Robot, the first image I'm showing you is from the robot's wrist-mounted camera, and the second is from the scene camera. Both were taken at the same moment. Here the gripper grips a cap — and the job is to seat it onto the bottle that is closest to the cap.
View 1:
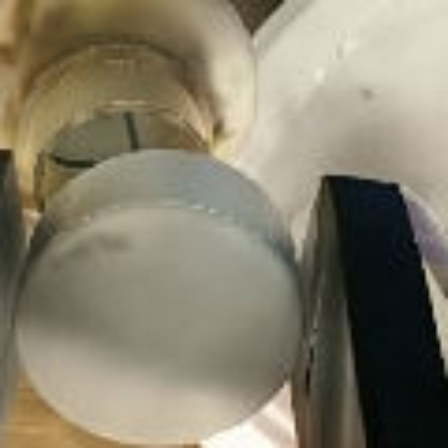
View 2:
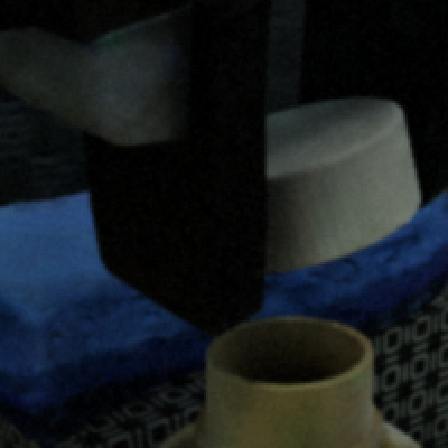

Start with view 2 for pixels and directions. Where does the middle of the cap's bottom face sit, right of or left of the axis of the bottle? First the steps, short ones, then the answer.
Leading end at [305, 226], bottle at [288, 349]
Gap along the axis ≈ 15.9 mm
Pushed straight on, it lands at [303, 345]
Its miss has a component of 15.0 px right
Scale that way ≈ 7.85 px/mm
Offset = 15.0 / 7.85 = 1.9 mm
Final answer: Right

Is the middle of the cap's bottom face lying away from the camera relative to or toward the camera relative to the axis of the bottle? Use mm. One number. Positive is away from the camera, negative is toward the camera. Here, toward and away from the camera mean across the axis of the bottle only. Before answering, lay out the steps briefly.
View 2: leading end at [305, 226], bottle at [288, 349]
View 1: leading end at [161, 275], bottle at [124, 185]
Let g be the gap along the axis, d the offset away from view 2's camera, and s the offset to the right in view 2
s ≈ 1.9 mm
In view 2 it looks 14.8 mm out along the axis: 0.9 g + 0.44 d = 14.8
In view 1 it looks 1.9 mm across the axis (right is positive): 0.85 d + 0.52 s = 1.9
Solving: g = 15.9 mm, d = 1.1 mm
Final answer: 1.1

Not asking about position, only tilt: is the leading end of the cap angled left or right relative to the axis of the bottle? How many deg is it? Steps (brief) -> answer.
Leading end at [305, 226]
10 mm back along its center line: [287, 147]
If it were straight, that would be at [306, 143]
The difference has a component of 19.3 px left
At about 8.76 px/mm, that's 19.3 / 8.76 = 2.2 mm
Its back end leans asin(2.2 / 10) = 13° that way, so its leading end points right
Final answer: Right, 13°
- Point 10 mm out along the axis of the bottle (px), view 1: [134, 235]
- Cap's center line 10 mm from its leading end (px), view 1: [159, 330]
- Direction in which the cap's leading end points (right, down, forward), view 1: [0.03, -0.52, 0.85]
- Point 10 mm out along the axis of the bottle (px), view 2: [288, 276]
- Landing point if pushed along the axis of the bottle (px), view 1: [141, 189]

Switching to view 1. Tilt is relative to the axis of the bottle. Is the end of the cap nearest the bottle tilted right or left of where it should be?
right

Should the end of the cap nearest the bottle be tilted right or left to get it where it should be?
left

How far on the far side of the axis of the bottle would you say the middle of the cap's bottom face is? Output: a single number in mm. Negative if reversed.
1.1

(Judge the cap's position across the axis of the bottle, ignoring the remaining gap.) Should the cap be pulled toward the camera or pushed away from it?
pulled
